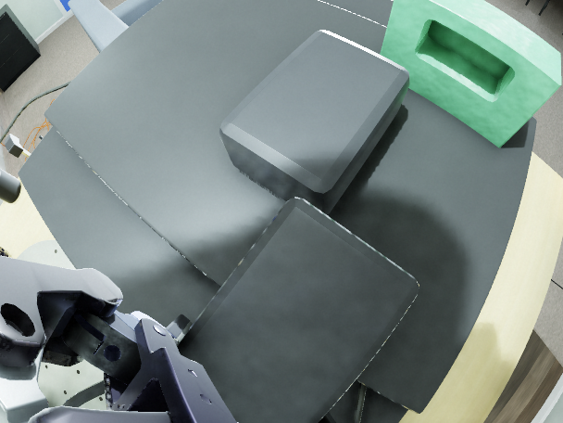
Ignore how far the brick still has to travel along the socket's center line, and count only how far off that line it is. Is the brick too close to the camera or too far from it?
Too far
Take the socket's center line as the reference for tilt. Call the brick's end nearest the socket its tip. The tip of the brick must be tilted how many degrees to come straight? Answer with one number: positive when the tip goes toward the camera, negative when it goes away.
-5°
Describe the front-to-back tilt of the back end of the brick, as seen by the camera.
Leaning away from the camera
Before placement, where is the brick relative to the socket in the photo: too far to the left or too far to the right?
It's too far to the left.
